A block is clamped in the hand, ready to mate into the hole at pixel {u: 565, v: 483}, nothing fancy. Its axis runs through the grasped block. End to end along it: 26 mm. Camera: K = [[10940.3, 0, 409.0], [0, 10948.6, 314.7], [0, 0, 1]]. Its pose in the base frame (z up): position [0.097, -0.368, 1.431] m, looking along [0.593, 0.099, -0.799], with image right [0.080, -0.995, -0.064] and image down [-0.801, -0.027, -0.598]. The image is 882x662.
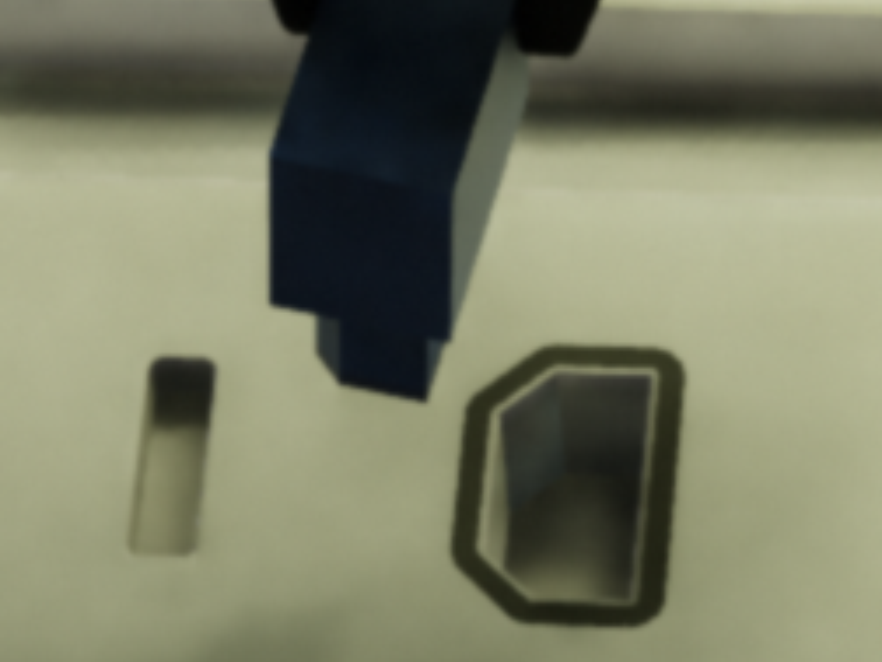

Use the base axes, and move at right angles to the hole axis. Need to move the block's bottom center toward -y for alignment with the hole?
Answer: yes
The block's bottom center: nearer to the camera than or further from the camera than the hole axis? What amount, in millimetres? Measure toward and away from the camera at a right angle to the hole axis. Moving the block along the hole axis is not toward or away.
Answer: further, 1.8 mm
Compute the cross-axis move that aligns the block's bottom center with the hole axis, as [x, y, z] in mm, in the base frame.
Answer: [-0.3, -10.0, 0.0]
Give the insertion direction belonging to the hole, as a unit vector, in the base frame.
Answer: [0.00, 0.00, -1.00]
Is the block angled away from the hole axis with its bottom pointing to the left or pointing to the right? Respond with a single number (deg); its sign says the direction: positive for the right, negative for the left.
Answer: -4
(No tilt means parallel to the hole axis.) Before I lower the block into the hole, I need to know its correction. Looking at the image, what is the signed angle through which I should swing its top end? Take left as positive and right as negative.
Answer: 4°
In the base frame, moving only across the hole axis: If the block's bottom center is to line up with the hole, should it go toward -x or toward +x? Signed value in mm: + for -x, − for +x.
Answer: +0.3
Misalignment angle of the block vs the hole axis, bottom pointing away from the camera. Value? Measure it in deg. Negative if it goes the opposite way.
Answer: +1
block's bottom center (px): (398, 292)
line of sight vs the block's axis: 36°
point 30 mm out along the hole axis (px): (541, 213)
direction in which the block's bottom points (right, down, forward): [-0.01, 0.59, 0.81]
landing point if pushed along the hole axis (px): (418, 476)
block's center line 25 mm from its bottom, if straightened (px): (373, 58)
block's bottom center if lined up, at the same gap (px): (549, 299)
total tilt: 4°
